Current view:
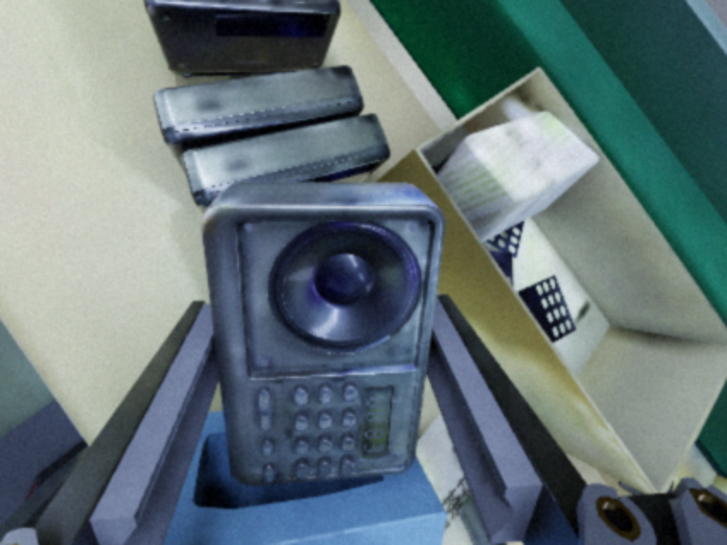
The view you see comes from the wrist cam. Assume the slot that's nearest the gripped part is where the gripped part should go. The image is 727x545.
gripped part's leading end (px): (323, 446)
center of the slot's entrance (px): (292, 458)
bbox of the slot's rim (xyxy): [188, 419, 388, 516]
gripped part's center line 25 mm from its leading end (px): (324, 400)
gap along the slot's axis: 6 mm
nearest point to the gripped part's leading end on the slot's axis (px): (294, 445)
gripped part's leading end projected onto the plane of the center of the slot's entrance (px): (321, 459)
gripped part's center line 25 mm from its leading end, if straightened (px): (331, 390)
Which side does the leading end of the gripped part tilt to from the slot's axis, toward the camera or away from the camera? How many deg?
away, 12.0°
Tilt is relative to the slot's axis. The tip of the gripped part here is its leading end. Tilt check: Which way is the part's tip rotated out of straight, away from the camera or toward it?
The tip is rotated 12.0° away from the camera.
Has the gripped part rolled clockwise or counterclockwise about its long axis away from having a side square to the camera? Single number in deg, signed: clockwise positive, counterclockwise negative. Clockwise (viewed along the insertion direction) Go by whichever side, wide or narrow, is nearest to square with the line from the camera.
-2.2
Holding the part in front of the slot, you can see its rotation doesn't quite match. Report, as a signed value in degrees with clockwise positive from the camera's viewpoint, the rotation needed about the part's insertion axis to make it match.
-8.8 degrees
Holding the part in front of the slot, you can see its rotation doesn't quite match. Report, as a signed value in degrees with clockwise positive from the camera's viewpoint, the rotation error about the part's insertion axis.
+8.8 degrees
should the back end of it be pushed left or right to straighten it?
right
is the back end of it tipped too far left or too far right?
left
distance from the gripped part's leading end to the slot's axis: 12 mm
